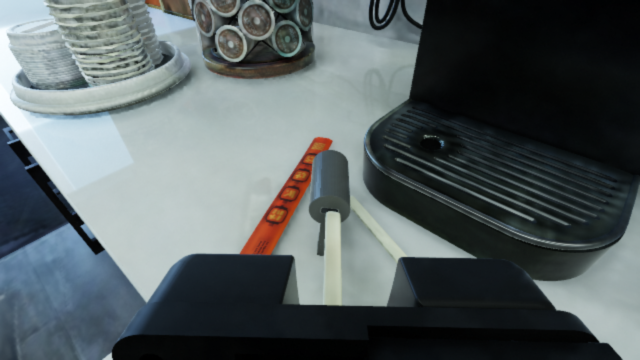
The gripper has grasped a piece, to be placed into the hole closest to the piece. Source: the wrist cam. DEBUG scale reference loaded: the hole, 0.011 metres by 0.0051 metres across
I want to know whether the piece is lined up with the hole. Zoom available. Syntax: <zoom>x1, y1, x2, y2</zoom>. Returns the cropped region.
<zoom>290, 190, 390, 290</zoom>
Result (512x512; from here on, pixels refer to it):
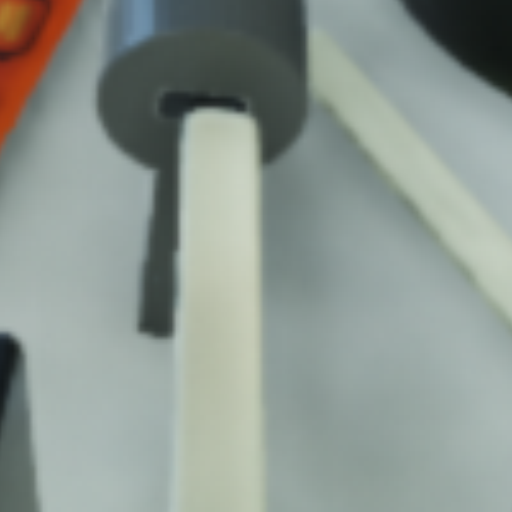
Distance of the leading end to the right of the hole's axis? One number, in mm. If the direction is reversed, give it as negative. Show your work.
Leading end at x=220, y=115, hole at x=202, y=108
Gap along the axis ≈ 3.3 mm
Pushed straight in, it lands at x=220, y=96
Its miss has a component of 17.9 px to the right
Scale that way ≈ 7.86 px/mm
Offset = 17.9 / 7.86 = 2.3 mm
=> +2.3
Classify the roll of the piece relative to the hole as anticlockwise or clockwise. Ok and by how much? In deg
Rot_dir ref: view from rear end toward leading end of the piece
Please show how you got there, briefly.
Across its leading end, its midline runs from x=185, y=111 to x=255, y=118
Matched to the hole, that would run from x=185, y=111 to x=255, y=118
So it's rolled about 0°
=> 0 degrees
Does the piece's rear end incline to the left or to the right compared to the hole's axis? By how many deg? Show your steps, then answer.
Leading end at x=220, y=115
50 mm back along its center line: x=218, y=497
If it were straight, that would be at x=218, y=473
The difference has a component of 0.5 px to the right
At about 9.75 px/mm, that's 0.5 / 9.75 = 0.1 mm
Its rear end leans asin(0.1 / 50) = 0° that way
=> 0 degrees
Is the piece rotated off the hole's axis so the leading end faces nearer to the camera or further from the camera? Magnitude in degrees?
6 degrees nearer
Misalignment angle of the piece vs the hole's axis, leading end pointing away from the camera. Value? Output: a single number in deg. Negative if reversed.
-6
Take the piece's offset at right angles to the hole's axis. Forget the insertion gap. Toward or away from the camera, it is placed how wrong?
Too much toward the camera
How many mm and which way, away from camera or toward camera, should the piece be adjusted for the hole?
2.2 mm away from the camera.
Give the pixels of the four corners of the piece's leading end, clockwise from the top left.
x=187, y=102, x=257, y=110, x=252, y=127, x=183, y=120
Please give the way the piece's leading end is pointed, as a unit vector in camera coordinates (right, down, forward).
[0.03, -0.72, 0.69]
